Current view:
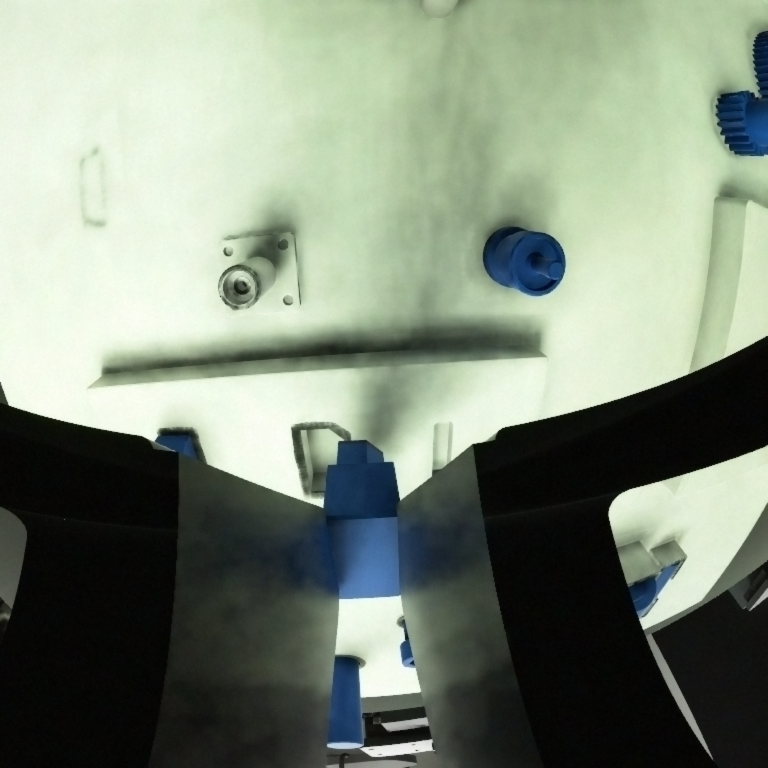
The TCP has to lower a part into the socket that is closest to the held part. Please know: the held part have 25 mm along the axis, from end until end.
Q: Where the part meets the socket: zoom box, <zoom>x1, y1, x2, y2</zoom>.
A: <zoom>240, 360, 490, 610</zoom>
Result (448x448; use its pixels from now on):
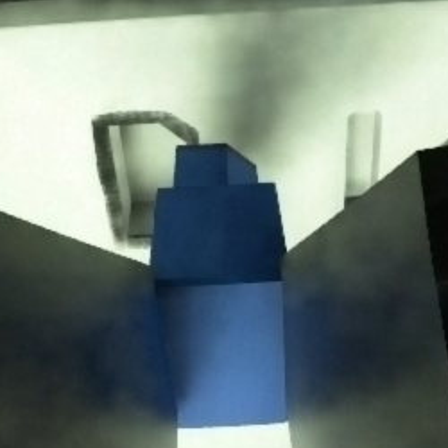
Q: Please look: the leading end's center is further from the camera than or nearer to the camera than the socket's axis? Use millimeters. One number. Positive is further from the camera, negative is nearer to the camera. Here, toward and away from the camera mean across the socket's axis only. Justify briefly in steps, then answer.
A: Leading end at [220, 208], socket at [153, 183]
Gap along the axis ≈ 10.6 mm
Pushed straight in, it lands at [217, 159]
Its miss has a component of 25.2 px nearer to the camera
Scale that way ≈ 6.02 px/mm
Offset = 25.2 / 6.02 = 4.2 mm
Answer: -4.2
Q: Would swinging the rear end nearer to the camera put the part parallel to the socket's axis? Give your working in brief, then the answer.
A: Leading end at [220, 208]
20 mm back along its center line: [224, 325]
If it were straight, that would be at [228, 333]
The difference has a component of 7.8 px nearer to the camera
At about 6.65 px/mm, that's 7.8 / 6.65 = 1.2 mm
Its rear end leans asin(1.2 / 20) = 3° that way, so its leading end points further from the camera
Answer: no
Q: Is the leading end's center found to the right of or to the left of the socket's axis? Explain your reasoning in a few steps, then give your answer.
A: Leading end at [220, 208], socket at [153, 183]
Gap along the axis ≈ 10.6 mm
Pushed straight in, it lands at [217, 159]
Its miss has a component of 63.1 px to the right
Scale that way ≈ 7.42 px/mm
Offset = 63.1 / 7.42 = 8.5 mm
Answer: right
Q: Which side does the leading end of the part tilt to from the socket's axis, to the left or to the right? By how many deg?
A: 1 degree right
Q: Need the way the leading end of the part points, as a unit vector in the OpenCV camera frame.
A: [-0.07, -0.36, 0.93]
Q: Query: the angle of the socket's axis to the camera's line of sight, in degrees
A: 37
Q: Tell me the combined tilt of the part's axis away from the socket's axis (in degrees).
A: 4
